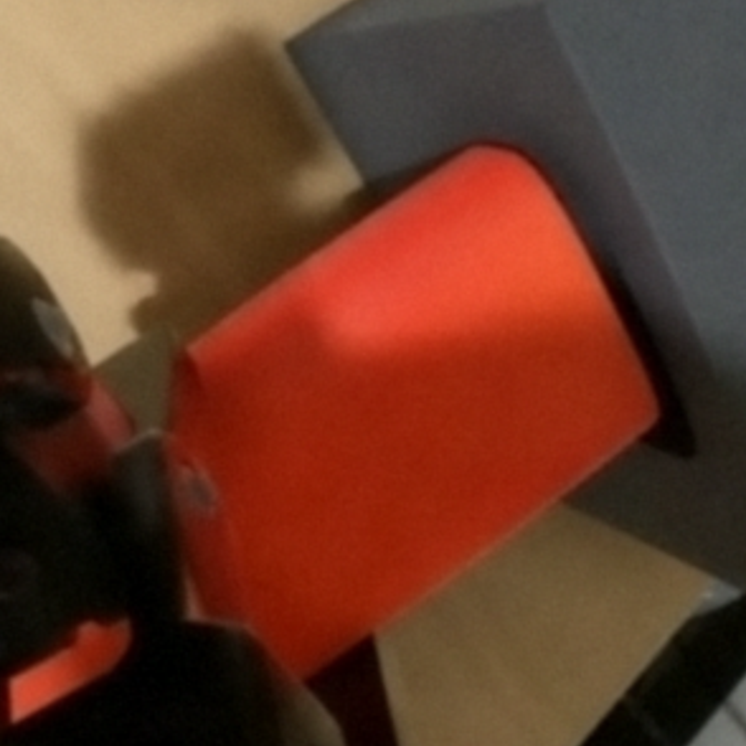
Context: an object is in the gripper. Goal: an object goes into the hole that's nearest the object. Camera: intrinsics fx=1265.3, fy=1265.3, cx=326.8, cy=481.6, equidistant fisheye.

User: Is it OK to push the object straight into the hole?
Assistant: Not yet. Swing the object's back end 3.5° towards the camera, pivoting on its leading end. Move the object 6.7 mm down in the image and 5.7 mm away from the camera. Then guide it straight in.
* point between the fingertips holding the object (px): [213, 533]
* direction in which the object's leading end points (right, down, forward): [0.80, -0.59, 0.11]
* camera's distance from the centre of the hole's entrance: 16.5 cm
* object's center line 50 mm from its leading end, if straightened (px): [249, 532]
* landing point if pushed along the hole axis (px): [583, 272]
